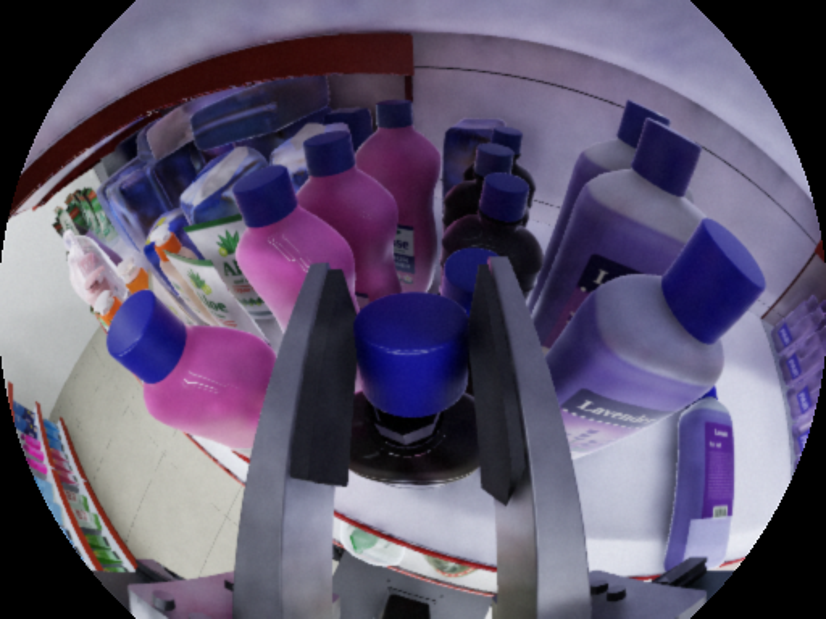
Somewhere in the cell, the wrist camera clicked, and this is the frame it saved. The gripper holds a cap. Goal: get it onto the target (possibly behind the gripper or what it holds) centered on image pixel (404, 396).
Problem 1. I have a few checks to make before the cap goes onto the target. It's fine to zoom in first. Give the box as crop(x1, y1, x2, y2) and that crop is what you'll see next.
crop(310, 270, 490, 450)
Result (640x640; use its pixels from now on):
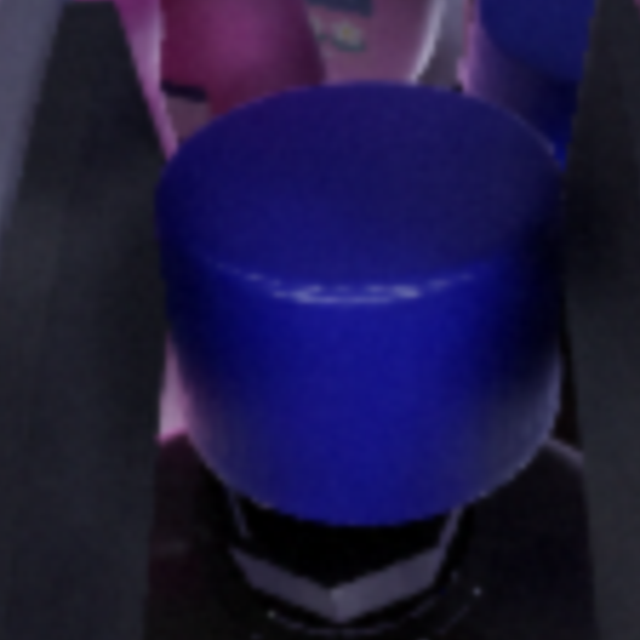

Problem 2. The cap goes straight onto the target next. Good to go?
Not yet. Swing the cap's top 23° toward the viewer, pivoting on its leading end. Move the cap 3.3 mm to the left and 2.0 mm toward the viewer. Then push it straight on.
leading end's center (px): (369, 381)
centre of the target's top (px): (334, 451)
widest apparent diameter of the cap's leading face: 377 px
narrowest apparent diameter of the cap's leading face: 257 px
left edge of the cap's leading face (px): (182, 395)
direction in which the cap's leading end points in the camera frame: [0.04, 0.87, 0.49]
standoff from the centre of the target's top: 8.9 mm
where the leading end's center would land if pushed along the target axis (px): (372, 424)
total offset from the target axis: 3.9 mm
